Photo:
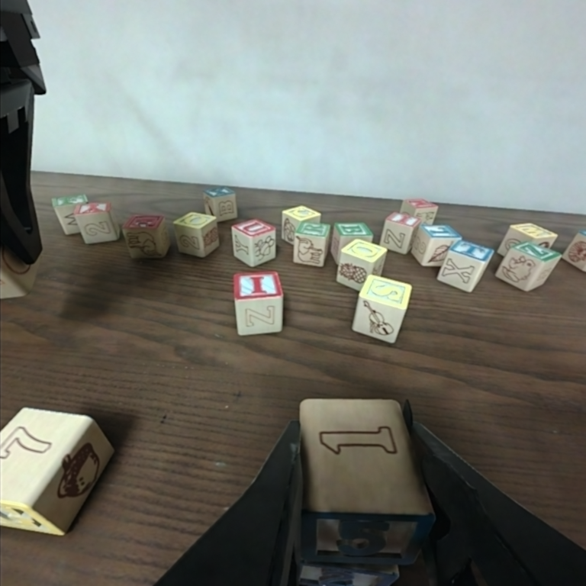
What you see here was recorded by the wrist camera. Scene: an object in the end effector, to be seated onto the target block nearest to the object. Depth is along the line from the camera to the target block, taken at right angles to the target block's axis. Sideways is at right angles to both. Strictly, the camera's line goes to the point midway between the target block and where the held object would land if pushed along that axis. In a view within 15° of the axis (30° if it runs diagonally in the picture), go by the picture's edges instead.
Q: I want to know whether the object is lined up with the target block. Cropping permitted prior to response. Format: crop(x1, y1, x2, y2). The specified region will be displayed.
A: crop(240, 336, 490, 586)
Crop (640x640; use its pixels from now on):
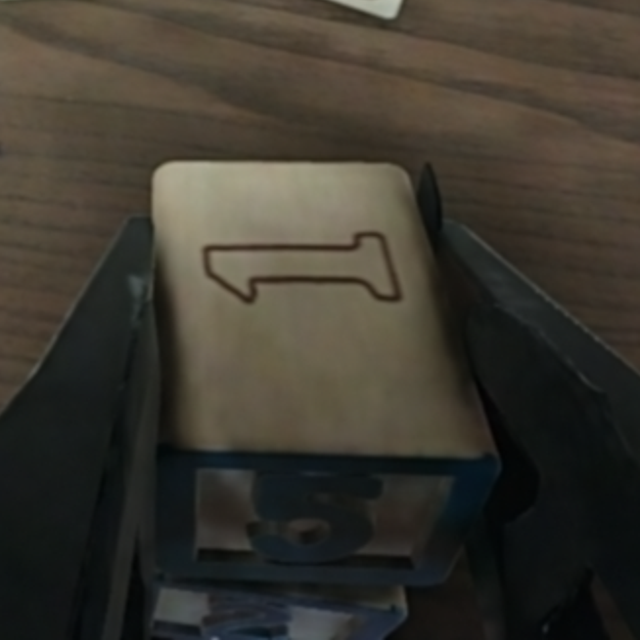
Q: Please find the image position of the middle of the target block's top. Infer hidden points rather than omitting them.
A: [269, 433]
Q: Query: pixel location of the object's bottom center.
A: [279, 422]
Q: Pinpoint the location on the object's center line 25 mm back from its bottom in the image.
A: [295, 309]
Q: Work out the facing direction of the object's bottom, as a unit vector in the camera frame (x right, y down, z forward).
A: [0.04, 0.85, 0.52]
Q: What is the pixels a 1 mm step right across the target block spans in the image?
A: 8.9
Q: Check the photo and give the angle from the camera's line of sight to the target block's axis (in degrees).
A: 20 degrees
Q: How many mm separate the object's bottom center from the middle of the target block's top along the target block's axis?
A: 3.7 mm
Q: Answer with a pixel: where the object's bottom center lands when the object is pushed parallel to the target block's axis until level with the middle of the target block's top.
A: [275, 433]
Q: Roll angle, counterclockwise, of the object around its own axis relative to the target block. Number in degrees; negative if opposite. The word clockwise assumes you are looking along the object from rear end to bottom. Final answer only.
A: 3
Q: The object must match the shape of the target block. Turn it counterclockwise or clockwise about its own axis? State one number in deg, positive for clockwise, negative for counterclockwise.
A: 3
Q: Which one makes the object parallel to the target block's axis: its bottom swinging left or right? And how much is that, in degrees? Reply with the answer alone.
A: Left, 6 degrees
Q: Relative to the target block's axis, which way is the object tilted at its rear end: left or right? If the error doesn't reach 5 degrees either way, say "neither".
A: Left
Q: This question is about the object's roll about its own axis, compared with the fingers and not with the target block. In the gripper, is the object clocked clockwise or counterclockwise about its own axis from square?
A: Counterclockwise
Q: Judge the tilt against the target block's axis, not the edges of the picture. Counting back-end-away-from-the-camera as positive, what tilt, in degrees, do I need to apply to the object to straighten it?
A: -2 degrees
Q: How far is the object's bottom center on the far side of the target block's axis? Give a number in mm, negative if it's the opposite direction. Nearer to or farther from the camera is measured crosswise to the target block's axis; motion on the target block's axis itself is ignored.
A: 0.4
